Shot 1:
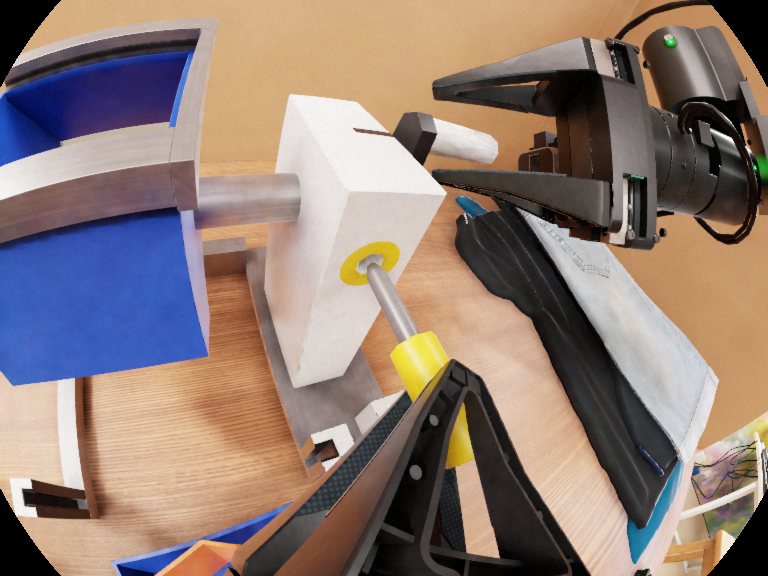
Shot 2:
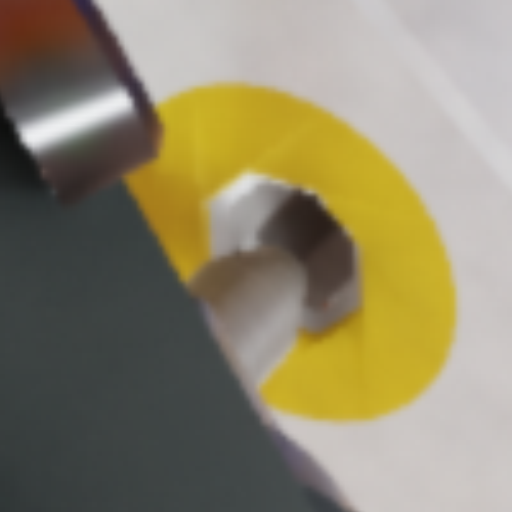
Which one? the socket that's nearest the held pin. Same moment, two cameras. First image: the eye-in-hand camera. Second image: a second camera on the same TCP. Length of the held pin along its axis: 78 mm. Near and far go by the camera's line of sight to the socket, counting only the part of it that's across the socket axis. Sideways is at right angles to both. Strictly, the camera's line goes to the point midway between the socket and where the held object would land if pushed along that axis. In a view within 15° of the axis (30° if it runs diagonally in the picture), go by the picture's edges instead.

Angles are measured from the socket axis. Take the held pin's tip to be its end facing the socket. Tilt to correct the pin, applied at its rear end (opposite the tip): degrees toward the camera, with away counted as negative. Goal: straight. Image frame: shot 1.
-2°

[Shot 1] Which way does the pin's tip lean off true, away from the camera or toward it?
Away

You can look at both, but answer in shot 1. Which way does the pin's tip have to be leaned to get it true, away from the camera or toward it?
Toward
